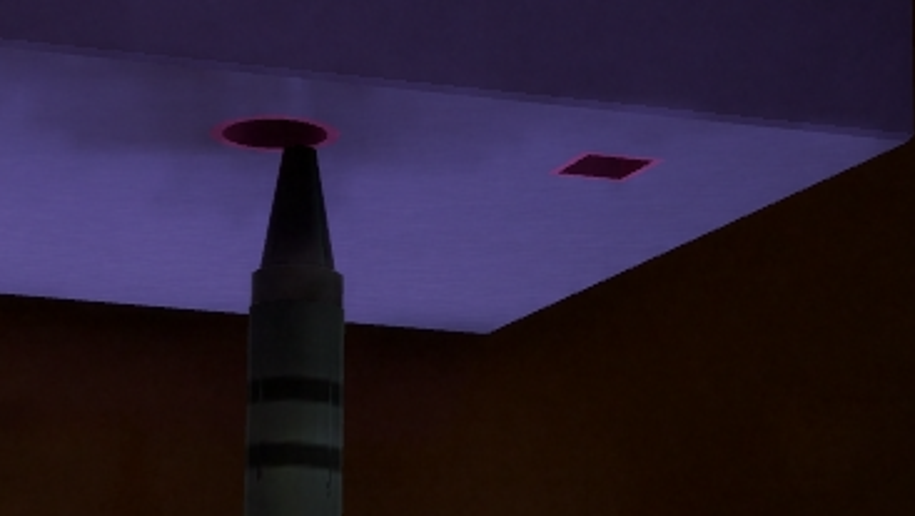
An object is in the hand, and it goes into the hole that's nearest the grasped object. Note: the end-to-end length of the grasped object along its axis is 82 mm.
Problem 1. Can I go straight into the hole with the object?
No. Swing the object's rear end 5 degrees farther from the camera, pivoting on its leading end. Move the object 2.2 mm left and 1.0 mm closer to the camera. Then slide it straight in.
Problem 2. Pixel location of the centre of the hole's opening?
(274, 134)
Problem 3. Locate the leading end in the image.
(299, 144)
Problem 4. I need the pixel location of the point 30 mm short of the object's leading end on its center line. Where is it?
(293, 482)
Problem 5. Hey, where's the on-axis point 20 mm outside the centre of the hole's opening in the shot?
(269, 362)
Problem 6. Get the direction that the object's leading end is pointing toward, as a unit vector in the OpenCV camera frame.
[0.05, -0.97, 0.22]
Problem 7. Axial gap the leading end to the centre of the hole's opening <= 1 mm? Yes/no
Yes
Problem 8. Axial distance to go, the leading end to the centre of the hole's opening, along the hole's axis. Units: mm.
0.6 mm
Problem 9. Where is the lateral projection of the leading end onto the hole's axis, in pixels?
(274, 141)
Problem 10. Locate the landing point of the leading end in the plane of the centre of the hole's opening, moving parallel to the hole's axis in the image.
(300, 138)
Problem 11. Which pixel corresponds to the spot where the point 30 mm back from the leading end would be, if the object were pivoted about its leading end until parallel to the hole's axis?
(291, 488)
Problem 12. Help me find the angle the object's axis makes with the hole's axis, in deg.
5 degrees
